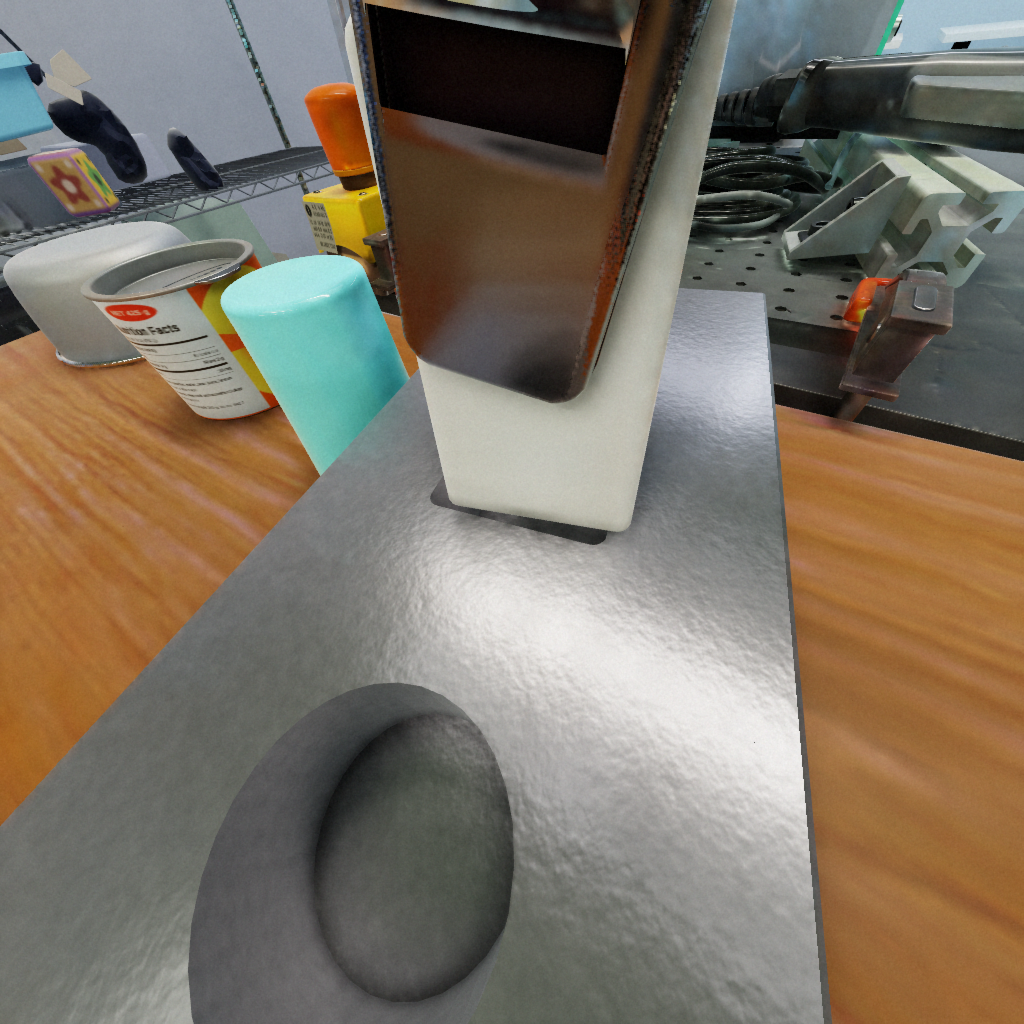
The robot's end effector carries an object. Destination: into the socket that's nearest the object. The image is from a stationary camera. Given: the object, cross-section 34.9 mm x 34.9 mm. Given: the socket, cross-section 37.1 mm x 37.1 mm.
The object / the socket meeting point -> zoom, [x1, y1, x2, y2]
[310, 330, 710, 730]
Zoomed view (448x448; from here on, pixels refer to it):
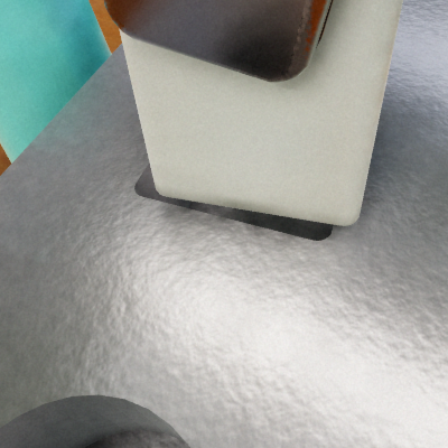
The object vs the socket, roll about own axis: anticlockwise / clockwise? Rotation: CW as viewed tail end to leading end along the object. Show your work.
Across its leading end, its midline runs from (183, 129) to (364, 152)
Matched to the socket, that would run from (186, 124) to (363, 159)
So it's rolled about 5° anticlockwise
Final answer: anticlockwise
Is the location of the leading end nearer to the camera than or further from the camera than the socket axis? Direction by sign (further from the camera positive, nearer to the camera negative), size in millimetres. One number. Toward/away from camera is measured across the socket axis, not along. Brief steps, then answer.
Leading end at (269, 140), socket at (254, 145)
Gap along the axis ≈ 2.7 mm
Pushed straight in, it lands at (269, 150)
Its miss has a component of 6.1 px nearer to the camera
Scale that way ≈ 3.56 px/mm
Offset = 6.1 / 3.56 = 1.7 mm
Final answer: -1.7
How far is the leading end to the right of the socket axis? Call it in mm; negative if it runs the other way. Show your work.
Leading end at (269, 140), socket at (254, 145)
Gap along the axis ≈ 2.7 mm
Pushed straight in, it lands at (269, 150)
Its miss has a component of 14.7 px to the right
Scale that way ≈ 5.07 px/mm
Offset = 14.7 / 5.07 = 2.9 mm
Final answer: 2.9
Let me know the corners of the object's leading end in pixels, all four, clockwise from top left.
(208, 76), (369, 91), (356, 231), (152, 197)
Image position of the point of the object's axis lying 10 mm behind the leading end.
(269, 98)
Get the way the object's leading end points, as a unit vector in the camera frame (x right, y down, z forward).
[0.08, 0.59, 0.80]
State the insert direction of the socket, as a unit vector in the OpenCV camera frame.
[0.08, 0.61, 0.79]
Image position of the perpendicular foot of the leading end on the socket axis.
(254, 134)
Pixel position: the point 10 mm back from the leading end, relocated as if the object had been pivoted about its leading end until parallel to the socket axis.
(269, 97)
